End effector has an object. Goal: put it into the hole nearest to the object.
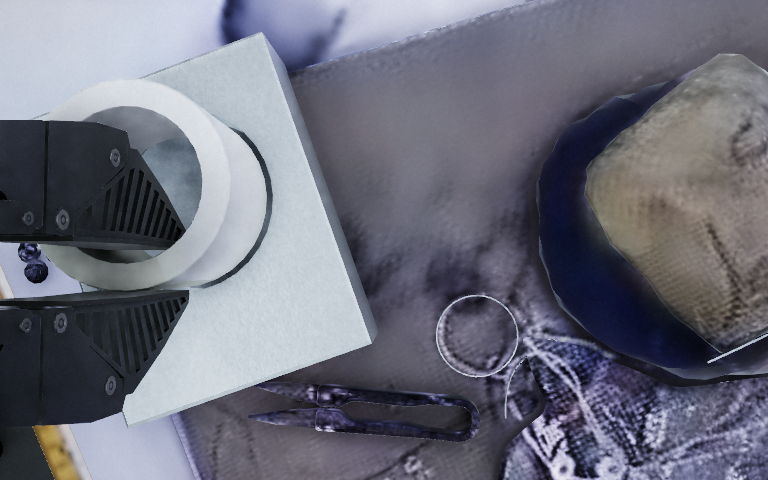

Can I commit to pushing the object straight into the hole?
Yes. It's lined up and straight, so guide it straight in.

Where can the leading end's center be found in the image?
x=181, y=200

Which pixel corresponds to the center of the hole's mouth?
x=182, y=200

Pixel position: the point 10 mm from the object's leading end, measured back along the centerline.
x=171, y=197

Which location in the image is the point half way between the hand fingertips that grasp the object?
x=147, y=269

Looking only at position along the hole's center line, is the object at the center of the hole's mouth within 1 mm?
yes

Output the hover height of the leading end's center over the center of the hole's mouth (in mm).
0.9 mm

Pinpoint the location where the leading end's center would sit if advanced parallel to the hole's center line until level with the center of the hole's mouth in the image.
x=182, y=200
